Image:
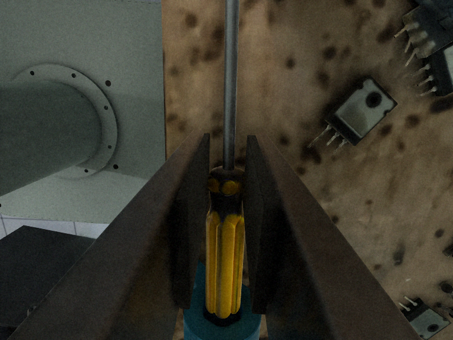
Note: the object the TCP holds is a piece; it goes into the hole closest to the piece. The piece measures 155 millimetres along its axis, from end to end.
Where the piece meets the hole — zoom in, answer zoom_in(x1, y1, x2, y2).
zoom_in(130, 150, 320, 340)
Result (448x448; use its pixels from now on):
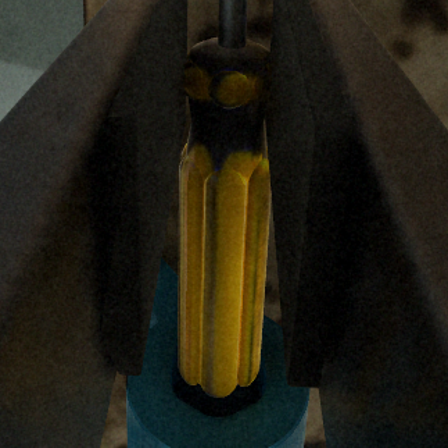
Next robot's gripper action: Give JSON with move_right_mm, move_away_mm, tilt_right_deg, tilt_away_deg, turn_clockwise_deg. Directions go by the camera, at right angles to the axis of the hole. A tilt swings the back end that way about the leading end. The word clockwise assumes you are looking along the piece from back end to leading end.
{"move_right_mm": 0.0, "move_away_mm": -0.1, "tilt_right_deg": 1, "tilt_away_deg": 0, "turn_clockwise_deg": 0}
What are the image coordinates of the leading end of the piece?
[218, 366]
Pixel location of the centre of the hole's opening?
[218, 370]
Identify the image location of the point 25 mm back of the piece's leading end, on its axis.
[221, 263]
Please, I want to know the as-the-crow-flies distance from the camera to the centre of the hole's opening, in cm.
13.3 cm
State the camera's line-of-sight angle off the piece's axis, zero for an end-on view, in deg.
42.6
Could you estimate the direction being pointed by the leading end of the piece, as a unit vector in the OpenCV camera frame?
[-0.03, 0.95, 0.31]
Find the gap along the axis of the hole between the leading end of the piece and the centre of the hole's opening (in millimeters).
0.9
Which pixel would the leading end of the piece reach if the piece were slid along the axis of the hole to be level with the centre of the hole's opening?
[218, 369]
